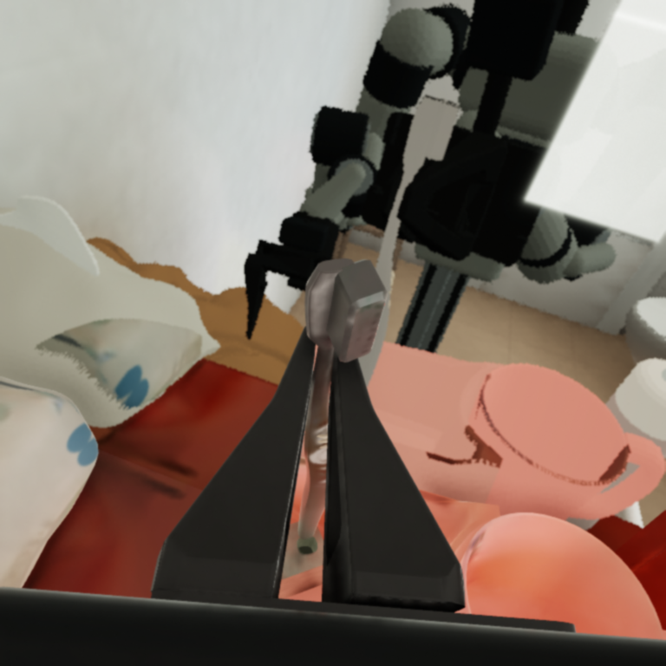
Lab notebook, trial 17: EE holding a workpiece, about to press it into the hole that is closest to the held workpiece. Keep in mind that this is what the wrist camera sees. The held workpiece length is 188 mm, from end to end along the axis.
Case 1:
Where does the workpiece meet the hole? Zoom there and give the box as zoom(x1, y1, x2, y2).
zoom(260, 470, 360, 570)
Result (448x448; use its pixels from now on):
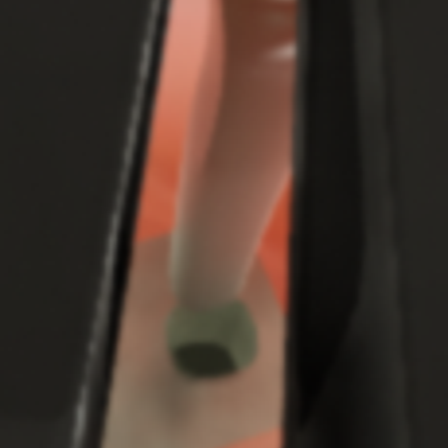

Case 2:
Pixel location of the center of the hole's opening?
(211, 336)

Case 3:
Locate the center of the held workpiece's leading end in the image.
(205, 278)

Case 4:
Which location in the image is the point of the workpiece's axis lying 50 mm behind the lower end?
(233, 123)

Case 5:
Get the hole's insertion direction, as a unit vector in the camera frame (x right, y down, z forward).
[-0.19, 0.73, 0.65]

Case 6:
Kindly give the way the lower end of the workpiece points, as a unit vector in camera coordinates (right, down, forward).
[-0.09, 0.60, 0.79]

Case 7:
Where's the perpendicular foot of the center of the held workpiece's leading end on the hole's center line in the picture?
(221, 308)

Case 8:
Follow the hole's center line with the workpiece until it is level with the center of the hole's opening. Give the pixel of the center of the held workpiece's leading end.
(195, 307)

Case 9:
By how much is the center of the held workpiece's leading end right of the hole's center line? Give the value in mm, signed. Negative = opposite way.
-3

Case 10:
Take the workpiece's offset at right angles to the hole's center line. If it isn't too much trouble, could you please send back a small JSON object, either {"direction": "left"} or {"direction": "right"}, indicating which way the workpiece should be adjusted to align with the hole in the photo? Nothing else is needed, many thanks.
{"direction": "right"}

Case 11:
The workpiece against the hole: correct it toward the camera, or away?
toward the camera

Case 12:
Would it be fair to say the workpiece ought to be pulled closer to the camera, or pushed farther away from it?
pulled

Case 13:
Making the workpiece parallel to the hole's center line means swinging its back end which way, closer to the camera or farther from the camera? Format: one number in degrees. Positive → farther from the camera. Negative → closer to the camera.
12

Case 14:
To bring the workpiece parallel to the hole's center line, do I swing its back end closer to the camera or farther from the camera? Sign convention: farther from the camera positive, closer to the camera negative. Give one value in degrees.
12

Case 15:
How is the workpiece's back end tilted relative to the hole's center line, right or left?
Left
